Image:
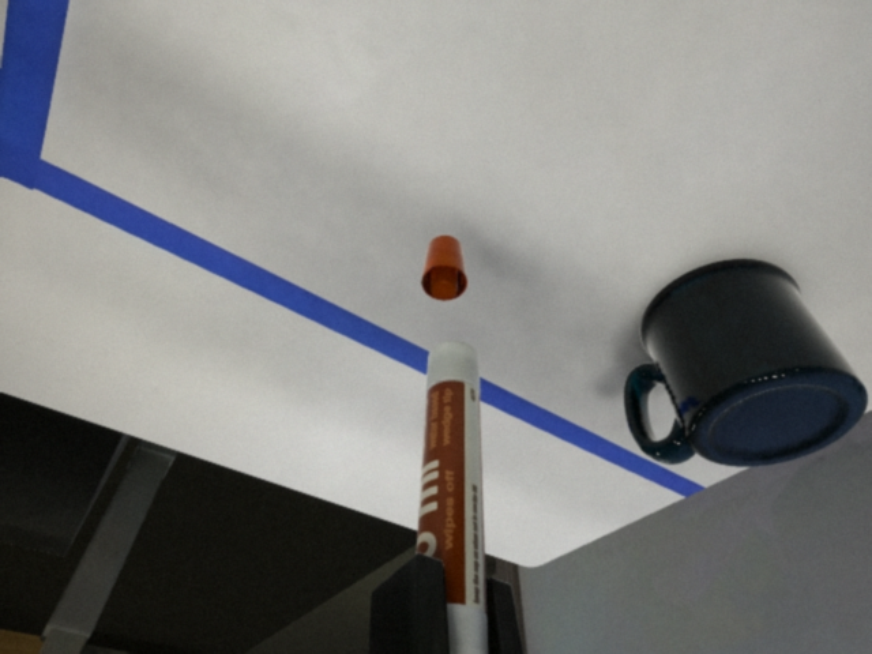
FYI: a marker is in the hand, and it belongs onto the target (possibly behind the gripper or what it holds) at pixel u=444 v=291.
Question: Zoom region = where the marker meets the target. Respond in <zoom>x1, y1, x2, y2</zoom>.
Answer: <zoom>370, 230, 600, 460</zoom>
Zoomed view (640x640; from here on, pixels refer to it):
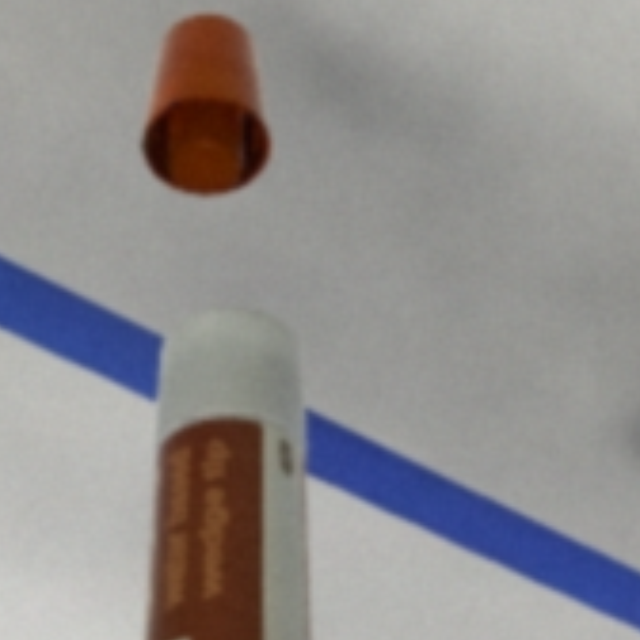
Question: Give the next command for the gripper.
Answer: Shift the marker 3.7 mm to the left and 2.1 mm nearer to the camera. Then slide it straight on.
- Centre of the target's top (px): [205, 171]
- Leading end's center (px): [231, 355]
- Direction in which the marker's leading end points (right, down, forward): [0.04, -0.69, 0.72]
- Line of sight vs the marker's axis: 47.2 degrees
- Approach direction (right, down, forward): [0.02, -0.69, 0.72]
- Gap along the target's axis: 33.0 mm
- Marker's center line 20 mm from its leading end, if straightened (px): [231, 484]
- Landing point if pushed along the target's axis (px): [231, 183]
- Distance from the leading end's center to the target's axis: 4.2 mm
